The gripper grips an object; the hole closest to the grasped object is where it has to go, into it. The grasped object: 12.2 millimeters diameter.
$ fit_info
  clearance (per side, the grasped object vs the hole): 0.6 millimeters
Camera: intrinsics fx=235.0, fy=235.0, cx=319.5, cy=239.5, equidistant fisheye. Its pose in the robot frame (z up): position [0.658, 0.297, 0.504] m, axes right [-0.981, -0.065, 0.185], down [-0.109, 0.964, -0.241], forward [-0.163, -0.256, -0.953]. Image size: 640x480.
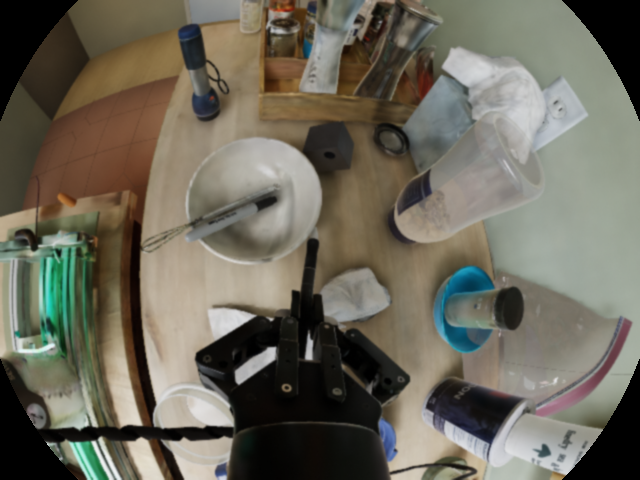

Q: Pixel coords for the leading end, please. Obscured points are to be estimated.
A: [315, 227]
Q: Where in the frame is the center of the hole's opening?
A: [329, 155]
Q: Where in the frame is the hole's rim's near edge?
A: [330, 151]
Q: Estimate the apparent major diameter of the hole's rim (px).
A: 12
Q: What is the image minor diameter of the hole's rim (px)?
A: 7
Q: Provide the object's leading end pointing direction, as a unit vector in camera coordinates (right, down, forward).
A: [0.11, -0.87, 0.47]
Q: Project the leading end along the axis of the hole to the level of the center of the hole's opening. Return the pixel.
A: [331, 153]
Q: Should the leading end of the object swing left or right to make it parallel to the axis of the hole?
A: right
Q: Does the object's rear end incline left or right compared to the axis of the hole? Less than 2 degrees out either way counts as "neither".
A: right
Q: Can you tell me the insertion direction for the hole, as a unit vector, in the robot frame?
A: [-0.13, -0.99, 0.00]
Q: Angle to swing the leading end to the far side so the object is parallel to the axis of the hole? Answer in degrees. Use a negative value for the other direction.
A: -13
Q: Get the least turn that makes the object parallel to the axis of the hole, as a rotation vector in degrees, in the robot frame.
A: [-13, 2, -2]
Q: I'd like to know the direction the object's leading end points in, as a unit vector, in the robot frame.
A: [-0.09, -0.97, -0.22]
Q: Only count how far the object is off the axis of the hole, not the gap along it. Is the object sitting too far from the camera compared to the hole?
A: No
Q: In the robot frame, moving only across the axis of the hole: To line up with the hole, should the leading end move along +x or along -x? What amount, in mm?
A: 1.0 mm +x
